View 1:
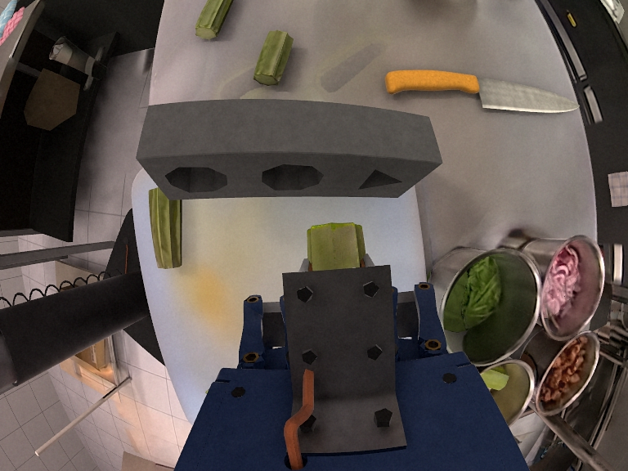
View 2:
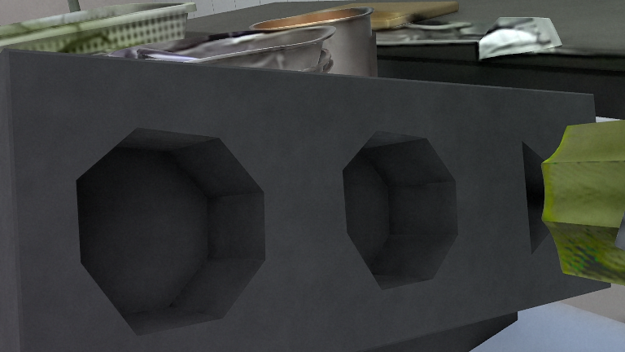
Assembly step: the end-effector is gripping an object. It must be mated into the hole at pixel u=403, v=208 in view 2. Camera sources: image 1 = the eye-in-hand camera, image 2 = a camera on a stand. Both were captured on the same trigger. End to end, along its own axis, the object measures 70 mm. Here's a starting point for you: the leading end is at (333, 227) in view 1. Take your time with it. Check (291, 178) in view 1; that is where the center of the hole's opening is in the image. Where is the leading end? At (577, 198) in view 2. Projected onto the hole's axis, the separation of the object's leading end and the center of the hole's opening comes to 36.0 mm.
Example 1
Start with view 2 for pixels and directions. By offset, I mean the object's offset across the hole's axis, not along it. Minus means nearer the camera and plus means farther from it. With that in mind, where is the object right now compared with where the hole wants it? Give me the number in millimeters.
+27.3 mm

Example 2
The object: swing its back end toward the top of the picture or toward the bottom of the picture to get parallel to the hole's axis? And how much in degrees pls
up, 5°

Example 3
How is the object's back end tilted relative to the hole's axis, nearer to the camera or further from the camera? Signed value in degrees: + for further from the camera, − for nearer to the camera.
1
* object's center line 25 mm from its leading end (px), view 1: (335, 263)
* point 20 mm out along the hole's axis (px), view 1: (292, 205)
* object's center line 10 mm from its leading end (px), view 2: (616, 200)
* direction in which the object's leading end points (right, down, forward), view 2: [-0.60, -0.01, 0.80]
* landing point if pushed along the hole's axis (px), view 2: (468, 204)
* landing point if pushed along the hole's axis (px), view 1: (328, 179)
